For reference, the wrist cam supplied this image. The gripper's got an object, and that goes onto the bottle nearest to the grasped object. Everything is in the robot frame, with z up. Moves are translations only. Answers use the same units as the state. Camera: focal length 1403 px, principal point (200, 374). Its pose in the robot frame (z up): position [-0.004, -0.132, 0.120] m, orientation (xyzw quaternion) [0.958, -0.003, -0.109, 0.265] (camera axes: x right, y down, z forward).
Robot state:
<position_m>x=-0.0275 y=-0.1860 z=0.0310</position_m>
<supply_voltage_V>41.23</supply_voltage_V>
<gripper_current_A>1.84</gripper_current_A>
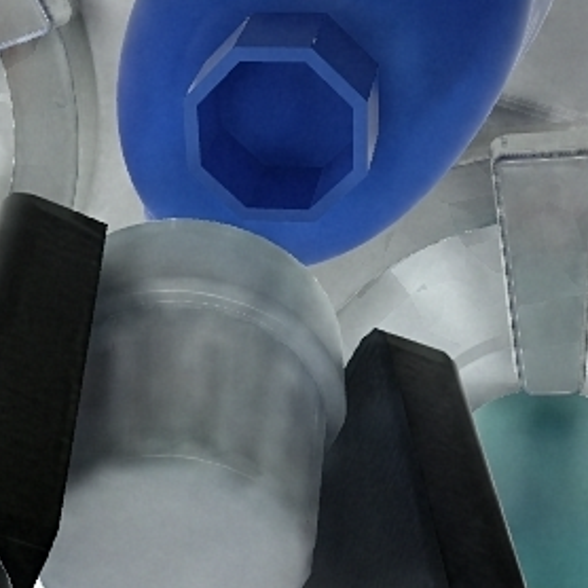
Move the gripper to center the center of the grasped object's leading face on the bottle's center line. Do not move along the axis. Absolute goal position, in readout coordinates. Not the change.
x=-0.0262 y=-0.1821 z=0.0310

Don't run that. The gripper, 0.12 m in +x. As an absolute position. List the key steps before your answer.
Now at x=-0.0275 y=-0.1860 z=0.0310
Move by x=0.1200 y=0.0000 z=0.0000
x: -0.0275 + 0.1200 = 0.0925
y: -0.1860 + 0.0000 = -0.1860
z: 0.0310 + 0.0000 = 0.0310
Answer: x=0.0925 y=-0.1860 z=0.0310
